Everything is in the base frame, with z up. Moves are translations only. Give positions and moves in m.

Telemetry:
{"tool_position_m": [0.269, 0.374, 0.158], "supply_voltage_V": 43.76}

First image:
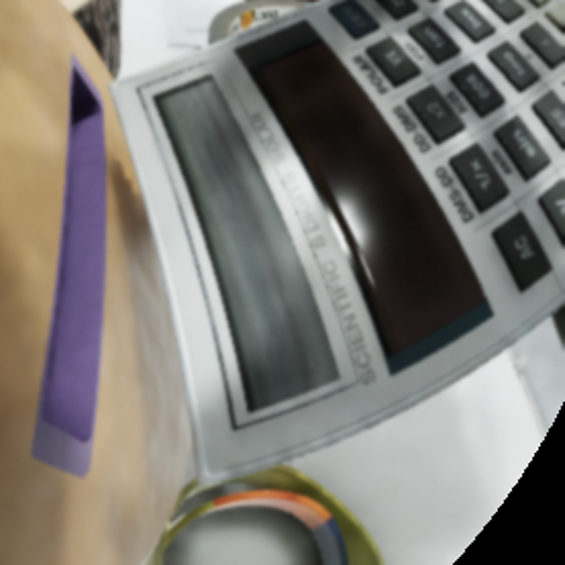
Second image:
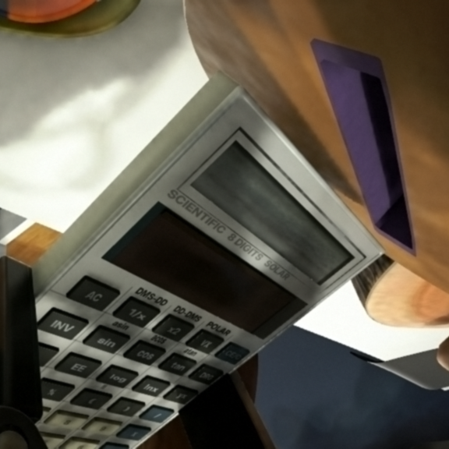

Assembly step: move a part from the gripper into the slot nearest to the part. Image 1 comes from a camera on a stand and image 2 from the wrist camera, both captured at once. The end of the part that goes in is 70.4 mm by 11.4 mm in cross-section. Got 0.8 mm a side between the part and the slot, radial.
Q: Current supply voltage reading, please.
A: 43.76 V
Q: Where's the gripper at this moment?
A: [0.269, 0.374, 0.158]
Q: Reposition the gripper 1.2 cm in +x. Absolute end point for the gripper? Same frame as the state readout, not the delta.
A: [0.281, 0.374, 0.158]
